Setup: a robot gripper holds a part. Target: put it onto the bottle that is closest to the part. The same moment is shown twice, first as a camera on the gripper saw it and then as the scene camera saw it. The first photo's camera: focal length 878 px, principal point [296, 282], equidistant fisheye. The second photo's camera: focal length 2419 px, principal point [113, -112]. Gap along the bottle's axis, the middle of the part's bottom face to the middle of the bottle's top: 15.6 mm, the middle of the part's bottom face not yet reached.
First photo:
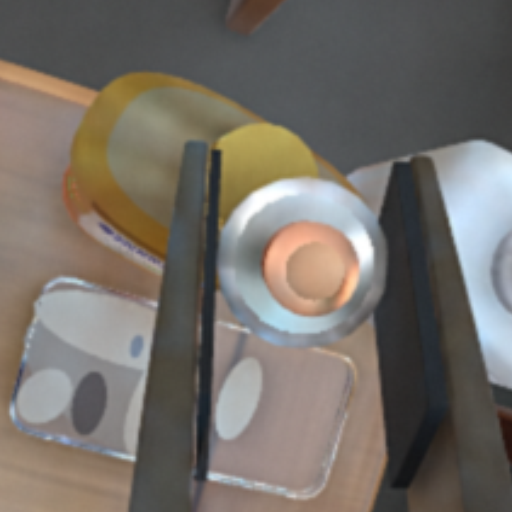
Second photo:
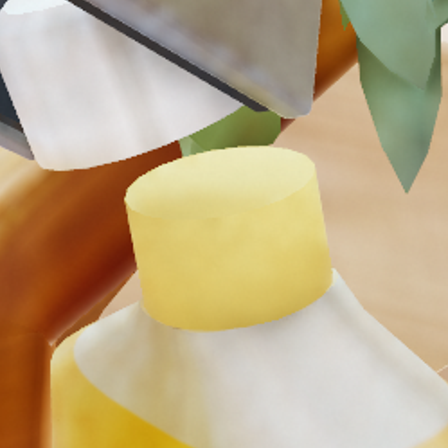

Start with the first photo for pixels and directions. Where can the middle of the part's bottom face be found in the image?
[295, 257]
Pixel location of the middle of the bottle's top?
[263, 180]
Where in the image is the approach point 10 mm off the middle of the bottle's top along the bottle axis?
[275, 177]
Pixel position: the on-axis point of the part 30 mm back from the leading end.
[311, 268]
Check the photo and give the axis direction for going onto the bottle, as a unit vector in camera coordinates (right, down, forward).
[-0.28, -0.05, 0.96]
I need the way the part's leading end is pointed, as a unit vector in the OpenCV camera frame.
[-0.09, -0.09, 0.99]
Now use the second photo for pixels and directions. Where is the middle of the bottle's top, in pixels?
[219, 182]
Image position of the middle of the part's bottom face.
[154, 115]
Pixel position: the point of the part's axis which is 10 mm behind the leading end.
[125, 40]
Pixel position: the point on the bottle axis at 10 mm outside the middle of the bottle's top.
[206, 109]
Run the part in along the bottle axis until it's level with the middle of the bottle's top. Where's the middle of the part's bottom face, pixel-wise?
[176, 232]
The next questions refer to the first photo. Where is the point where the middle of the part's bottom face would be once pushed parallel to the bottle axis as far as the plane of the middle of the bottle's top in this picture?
[275, 256]
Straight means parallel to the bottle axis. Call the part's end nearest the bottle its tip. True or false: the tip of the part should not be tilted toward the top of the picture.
True
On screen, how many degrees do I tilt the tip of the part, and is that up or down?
2°, down
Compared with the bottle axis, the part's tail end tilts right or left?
left
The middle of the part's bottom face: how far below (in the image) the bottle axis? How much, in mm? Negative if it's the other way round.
+16.3
